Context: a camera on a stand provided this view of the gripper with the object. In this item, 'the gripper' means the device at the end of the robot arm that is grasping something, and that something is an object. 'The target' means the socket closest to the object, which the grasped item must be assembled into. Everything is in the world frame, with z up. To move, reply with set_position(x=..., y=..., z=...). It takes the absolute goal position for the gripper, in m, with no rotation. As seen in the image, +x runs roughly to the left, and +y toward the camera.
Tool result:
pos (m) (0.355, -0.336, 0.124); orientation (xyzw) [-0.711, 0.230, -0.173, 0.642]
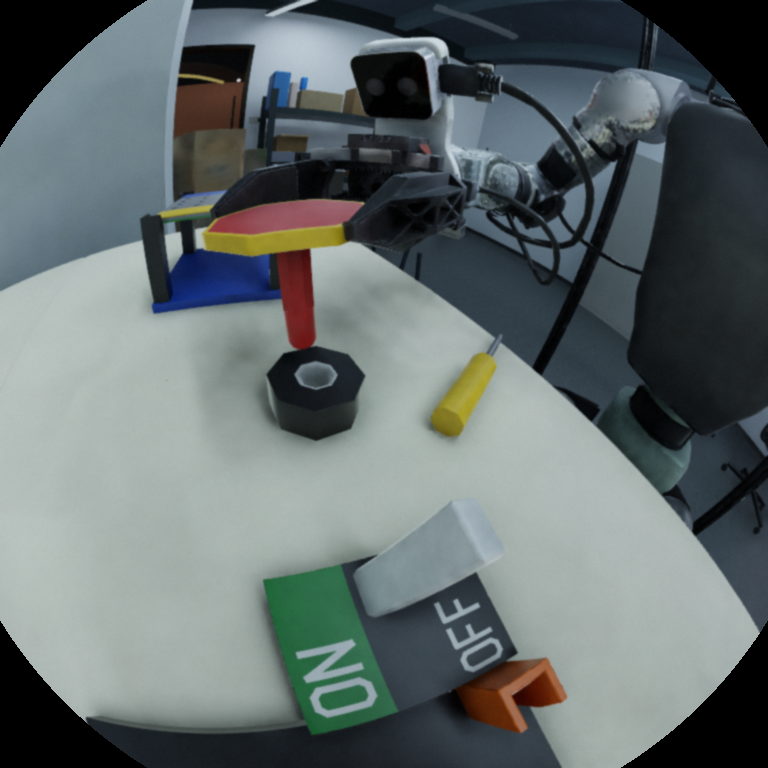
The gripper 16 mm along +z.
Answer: set_position(x=0.355, y=-0.336, z=0.140)

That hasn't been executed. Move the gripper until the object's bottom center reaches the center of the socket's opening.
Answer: set_position(x=0.348, y=-0.331, z=0.110)
